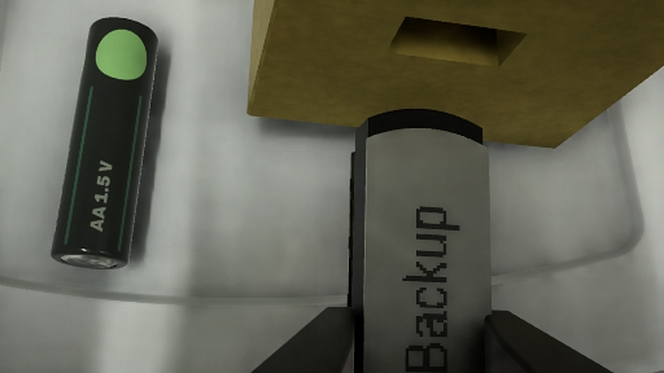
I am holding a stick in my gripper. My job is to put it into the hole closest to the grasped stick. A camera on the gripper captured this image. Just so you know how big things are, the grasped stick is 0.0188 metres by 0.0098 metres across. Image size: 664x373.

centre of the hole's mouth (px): (455, 43)
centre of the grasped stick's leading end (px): (418, 115)
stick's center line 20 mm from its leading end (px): (418, 245)
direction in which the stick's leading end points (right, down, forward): [0.03, -0.98, 0.20]
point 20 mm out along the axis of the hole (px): (460, 160)
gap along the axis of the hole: 12.5 mm
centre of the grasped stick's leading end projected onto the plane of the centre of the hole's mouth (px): (416, 44)
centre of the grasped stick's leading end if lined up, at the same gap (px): (458, 114)
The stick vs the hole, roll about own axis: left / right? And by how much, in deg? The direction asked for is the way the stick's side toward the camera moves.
right, 1 degree
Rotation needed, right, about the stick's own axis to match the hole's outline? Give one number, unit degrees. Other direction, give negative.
-1
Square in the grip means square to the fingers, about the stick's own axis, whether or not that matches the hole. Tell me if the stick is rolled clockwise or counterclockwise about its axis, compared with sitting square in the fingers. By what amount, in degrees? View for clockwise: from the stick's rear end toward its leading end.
clockwise, 15 degrees
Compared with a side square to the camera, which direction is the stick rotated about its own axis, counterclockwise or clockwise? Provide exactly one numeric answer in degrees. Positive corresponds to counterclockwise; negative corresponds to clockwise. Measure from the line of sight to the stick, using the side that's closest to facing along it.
-20
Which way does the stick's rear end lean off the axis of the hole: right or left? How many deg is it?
left, 2 degrees
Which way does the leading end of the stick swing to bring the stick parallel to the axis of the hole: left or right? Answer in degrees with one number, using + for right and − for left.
-2
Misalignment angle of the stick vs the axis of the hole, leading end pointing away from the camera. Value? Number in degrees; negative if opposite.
-8
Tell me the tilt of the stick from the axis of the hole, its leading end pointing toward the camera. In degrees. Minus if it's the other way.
8
